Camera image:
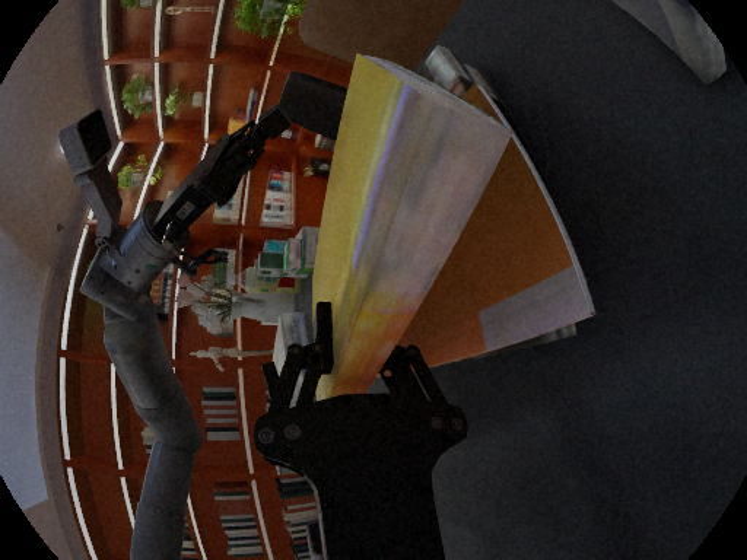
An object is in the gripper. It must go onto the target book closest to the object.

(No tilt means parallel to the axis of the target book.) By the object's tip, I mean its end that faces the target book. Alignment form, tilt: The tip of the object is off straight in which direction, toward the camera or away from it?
The tip is off straight by 10° toward the camera.
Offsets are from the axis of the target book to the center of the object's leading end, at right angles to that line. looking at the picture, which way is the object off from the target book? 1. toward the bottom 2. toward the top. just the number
2
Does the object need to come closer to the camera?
No.
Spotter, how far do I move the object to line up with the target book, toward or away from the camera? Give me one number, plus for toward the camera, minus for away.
-14 mm
